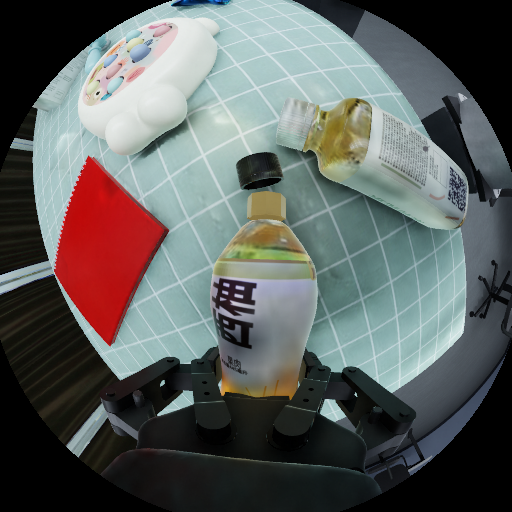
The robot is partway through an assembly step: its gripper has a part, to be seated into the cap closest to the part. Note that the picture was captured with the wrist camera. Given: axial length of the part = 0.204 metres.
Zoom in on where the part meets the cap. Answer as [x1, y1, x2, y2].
[170, 140, 400, 370]
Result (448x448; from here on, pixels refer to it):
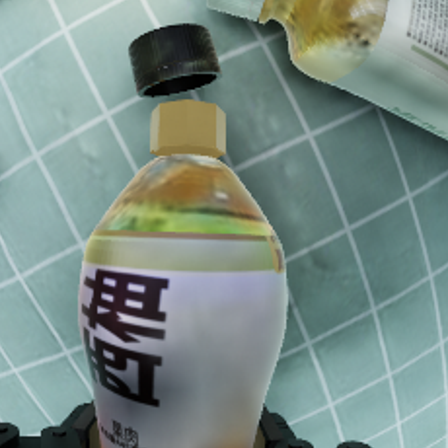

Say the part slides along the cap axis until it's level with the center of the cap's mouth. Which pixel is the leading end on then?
[181, 83]

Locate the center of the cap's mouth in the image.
[180, 85]

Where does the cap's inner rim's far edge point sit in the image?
[181, 92]

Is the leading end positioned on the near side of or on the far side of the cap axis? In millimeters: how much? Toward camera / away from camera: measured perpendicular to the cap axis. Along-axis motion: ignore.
Unclear from this view: somewhere between 14.0 mm to the near side and 0.0 mm. A closer look or another angle would help.

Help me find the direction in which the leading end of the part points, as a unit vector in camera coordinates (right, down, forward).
[0.03, -1.00, 0.03]

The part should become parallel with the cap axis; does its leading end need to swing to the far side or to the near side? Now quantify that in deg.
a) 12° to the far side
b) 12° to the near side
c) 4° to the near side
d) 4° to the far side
b

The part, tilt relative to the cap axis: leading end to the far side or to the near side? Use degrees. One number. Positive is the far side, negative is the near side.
12

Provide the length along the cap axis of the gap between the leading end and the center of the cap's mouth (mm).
10.7 mm

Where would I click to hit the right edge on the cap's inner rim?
[217, 77]

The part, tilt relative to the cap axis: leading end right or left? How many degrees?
Right, 14°

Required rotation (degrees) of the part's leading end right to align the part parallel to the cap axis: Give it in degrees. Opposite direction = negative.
-14

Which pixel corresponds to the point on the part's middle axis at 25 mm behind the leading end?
[186, 184]
